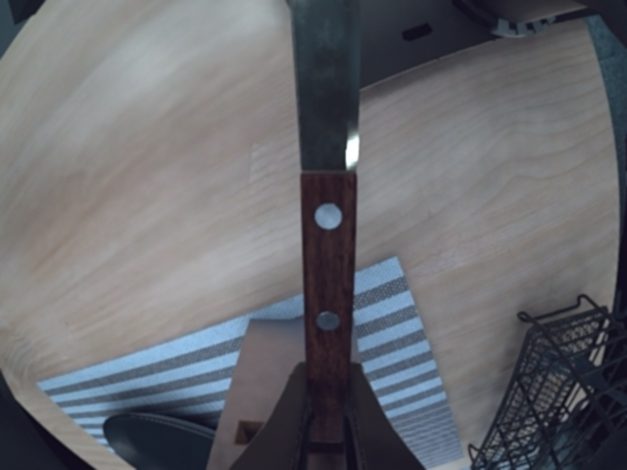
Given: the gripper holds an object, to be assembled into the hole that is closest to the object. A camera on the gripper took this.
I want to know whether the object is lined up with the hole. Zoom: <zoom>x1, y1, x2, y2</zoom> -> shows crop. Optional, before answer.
<zoom>250, 300, 420, 470</zoom>
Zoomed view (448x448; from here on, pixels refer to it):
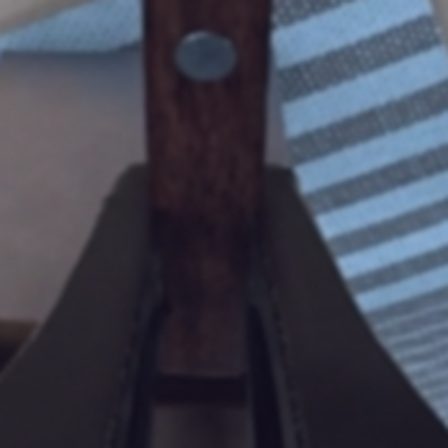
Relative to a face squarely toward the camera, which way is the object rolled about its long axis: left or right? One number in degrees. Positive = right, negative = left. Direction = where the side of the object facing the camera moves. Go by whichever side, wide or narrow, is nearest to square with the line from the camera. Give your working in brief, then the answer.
Across its leading end, its midline runs from (155, 347) to (250, 351)
Square to the camera, that would run from (155, 348) to (250, 350)
So it's rolled about 2° left
=> -2
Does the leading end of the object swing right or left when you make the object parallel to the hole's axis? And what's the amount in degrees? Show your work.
Leading end at (202, 350)
50 mm back along its center line: (207, 118)
If it were straight, that would be at (198, 117)
The difference has a component of 8.4 px right
At about 9.25 px/mm, that's 8.4 / 9.25 = 0.9 mm
Its tail end leans asin(0.9 / 50) = 1° that way, so its leading end points left
=> Right, 1°
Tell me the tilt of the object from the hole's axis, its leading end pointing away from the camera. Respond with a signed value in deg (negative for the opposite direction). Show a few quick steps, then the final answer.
If it were straight, the object would be seen about 30° from end-on
It's seen about 30° from end-on
Its tail end leans 30 - 30 = 0°
=> 0
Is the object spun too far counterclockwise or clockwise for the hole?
Clockwise
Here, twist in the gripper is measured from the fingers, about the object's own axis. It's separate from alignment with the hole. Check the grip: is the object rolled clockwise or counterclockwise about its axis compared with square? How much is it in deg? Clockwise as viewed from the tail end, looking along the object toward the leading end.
Clockwise, 2°
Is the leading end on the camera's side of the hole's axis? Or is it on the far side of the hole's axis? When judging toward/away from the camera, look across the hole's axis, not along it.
Camera's side
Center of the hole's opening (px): (204, 358)
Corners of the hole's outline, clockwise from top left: (142, 316), (266, 314), (272, 401), (137, 403)
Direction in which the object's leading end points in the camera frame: [0.02, 0.92, 0.40]
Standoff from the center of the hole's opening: 7.4 mm
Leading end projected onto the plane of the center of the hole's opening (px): (203, 372)
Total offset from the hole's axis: 2.7 mm
